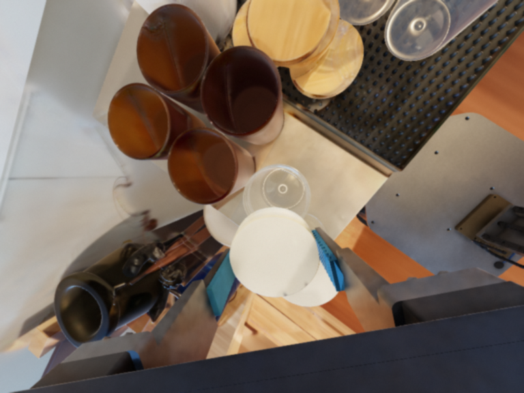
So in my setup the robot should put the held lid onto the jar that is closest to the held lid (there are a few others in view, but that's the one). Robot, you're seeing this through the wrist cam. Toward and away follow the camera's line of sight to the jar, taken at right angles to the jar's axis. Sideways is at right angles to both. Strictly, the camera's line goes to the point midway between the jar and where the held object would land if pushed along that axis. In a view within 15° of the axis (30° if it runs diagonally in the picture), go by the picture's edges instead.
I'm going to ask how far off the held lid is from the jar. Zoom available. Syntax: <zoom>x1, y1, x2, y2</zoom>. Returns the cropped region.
<zoom>150, 110, 390, 350</zoom>
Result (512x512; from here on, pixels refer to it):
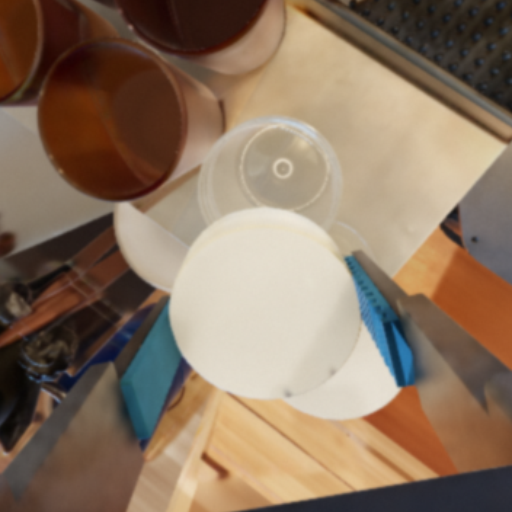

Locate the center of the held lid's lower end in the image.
(263, 286)

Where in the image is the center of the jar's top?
(265, 193)

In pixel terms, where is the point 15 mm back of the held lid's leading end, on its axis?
(264, 308)

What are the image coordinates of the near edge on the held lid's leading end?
(296, 213)

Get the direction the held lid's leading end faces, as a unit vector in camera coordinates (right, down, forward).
[0.05, -0.21, 0.98]

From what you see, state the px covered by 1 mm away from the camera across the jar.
2.5

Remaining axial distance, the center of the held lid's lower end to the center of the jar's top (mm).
Unclear when looking along the axis: roughly 5 to 21 mm. A side view would help.

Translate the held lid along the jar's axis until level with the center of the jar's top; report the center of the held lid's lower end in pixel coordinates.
(267, 273)

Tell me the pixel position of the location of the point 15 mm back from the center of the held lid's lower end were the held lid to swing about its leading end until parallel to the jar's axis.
(257, 305)

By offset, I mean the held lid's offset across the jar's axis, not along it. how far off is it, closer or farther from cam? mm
farther, 29.8 mm

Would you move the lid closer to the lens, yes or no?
Yes

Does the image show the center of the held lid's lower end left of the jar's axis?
No

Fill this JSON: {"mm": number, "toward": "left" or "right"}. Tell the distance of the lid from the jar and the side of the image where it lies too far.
{"mm": 13.4, "toward": "right"}

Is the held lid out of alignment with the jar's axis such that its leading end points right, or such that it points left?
Left

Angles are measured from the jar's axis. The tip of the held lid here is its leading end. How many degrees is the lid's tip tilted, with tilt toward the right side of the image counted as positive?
-9°
